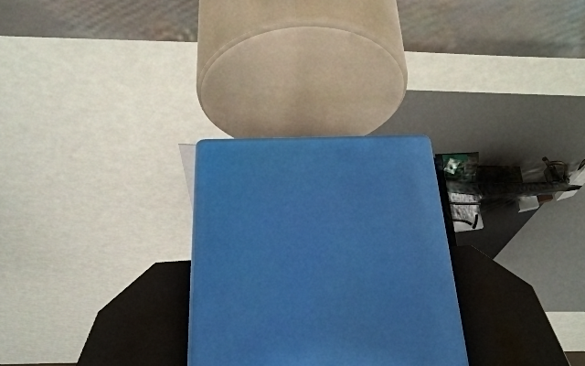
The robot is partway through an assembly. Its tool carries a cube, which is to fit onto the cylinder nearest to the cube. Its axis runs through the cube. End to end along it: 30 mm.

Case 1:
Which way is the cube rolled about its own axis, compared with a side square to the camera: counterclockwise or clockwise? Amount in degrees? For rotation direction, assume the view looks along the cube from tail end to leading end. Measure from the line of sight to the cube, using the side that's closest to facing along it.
clockwise, 4°

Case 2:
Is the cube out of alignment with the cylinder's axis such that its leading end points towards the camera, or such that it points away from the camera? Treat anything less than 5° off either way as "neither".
neither

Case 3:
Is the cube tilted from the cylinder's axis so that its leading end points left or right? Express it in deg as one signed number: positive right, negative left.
0

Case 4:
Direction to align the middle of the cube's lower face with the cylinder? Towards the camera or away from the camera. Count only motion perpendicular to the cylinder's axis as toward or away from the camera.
towards

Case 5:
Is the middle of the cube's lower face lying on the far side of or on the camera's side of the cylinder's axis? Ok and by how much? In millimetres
far side, 1.8 mm
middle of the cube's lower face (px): [308, 194]
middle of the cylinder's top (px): [302, 98]
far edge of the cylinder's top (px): [306, 154]
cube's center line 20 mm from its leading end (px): [317, 344]
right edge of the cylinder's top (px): [408, 91]
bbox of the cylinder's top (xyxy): [196, 25, 408, 154]
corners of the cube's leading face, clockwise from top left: [194, 136], [431, 131], [393, 238], [213, 243]
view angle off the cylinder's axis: 53°
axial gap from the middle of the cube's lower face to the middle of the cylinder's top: 14.5 mm
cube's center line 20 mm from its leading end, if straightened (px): [317, 344]
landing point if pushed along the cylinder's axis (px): [302, 105]
